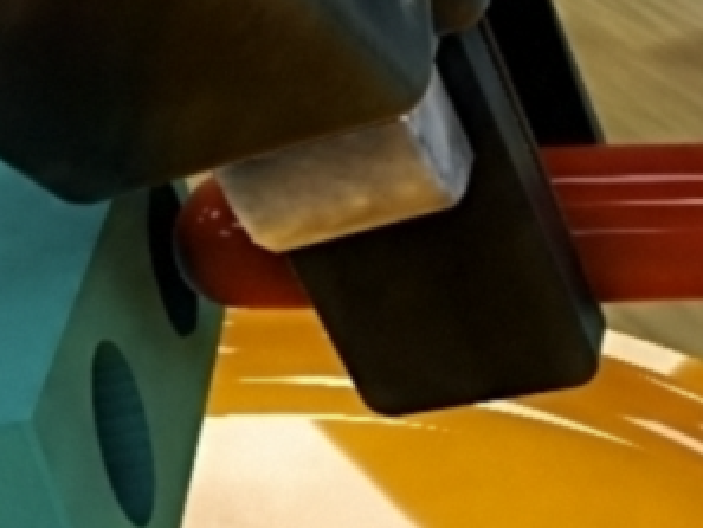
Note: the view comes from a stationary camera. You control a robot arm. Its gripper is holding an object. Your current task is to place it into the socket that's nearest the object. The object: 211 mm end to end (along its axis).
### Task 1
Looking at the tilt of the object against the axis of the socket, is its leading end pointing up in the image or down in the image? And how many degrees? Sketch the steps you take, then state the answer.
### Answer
Leading end at [179, 236]
30 mm back along its center line: [492, 225]
If it were straight, that would be at [488, 161]
The difference has a component of 63.1 px down in the image
At about 10.93 px/mm, that's 63.1 / 10.93 = 5.8 mm
Its back end leans asin(5.8 / 30) = 11° that way, so its leading end points up in the image
Answer: 11 deg up

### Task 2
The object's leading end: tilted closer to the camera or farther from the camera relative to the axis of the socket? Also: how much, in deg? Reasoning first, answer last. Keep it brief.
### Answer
If it were straight, the object would be seen about 77° from end-on
It's seen about 72° from end-on
Its back end leans 77 - 72 = 5° closer to the camera, so its leading end points farther from the camera
Answer: 5 deg farther

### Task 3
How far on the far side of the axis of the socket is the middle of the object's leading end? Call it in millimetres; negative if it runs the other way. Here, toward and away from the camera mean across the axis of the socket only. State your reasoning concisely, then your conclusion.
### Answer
Leading end at [179, 236], socket at [173, 256]
Gap along the axis ≈ 0.4 mm
Pushed straight in, it lands at [175, 237]
Its miss has a component of 5.5 px farther from the camera
Scale that way ≈ 2.28 px/mm
Offset = 5.5 / 2.28 = 2.4 mm
Answer: 2.4

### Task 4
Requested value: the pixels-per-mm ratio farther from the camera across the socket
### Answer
2.3

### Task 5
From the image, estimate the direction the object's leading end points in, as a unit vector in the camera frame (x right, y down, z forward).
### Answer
[-0.92, -0.02, 0.38]
